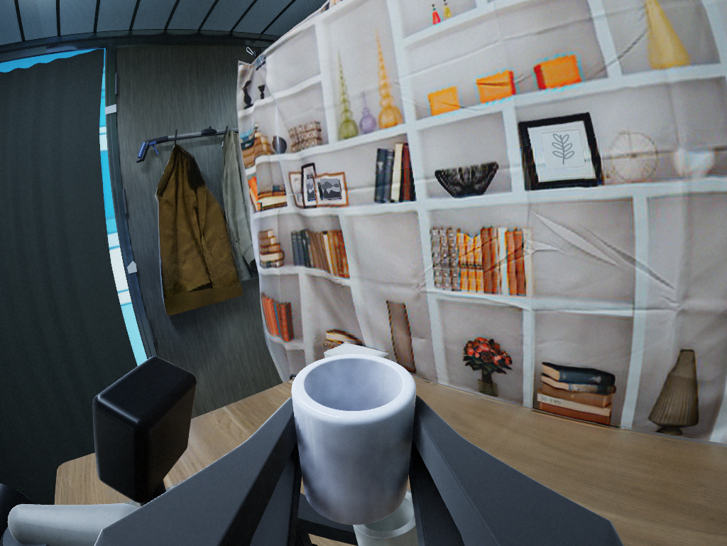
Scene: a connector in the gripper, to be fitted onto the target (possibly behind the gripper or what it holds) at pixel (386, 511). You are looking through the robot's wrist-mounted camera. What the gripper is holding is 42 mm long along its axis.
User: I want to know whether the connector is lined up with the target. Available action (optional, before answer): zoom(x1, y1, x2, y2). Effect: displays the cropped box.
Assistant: zoom(230, 236, 540, 546)
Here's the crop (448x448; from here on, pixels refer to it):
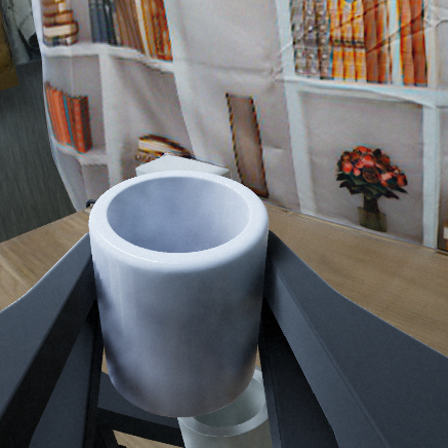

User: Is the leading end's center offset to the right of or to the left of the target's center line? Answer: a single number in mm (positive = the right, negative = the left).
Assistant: -8.7

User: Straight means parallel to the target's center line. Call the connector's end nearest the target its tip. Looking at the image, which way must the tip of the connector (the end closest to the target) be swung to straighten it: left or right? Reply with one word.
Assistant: right

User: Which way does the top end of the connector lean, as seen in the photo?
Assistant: Right

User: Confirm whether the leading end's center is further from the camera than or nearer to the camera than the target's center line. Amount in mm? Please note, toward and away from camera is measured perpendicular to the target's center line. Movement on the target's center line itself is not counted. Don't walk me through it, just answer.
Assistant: nearer, 4.0 mm

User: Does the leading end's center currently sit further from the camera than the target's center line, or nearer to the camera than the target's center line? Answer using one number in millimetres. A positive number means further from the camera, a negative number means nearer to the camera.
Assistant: -4.0

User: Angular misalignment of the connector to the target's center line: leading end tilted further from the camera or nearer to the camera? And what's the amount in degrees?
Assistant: further, 7 deg

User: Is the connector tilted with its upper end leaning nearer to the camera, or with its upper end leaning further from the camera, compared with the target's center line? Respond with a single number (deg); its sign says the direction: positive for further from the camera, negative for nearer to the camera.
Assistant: -7
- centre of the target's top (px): (226, 398)
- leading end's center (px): (181, 362)
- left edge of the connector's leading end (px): (107, 367)
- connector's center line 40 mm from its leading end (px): (178, 219)
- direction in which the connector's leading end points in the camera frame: [0.00, 0.96, 0.27]
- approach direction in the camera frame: [0.15, 0.97, 0.16]
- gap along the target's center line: 19.0 mm
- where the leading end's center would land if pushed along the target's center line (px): (193, 415)
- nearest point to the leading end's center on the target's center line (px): (216, 344)
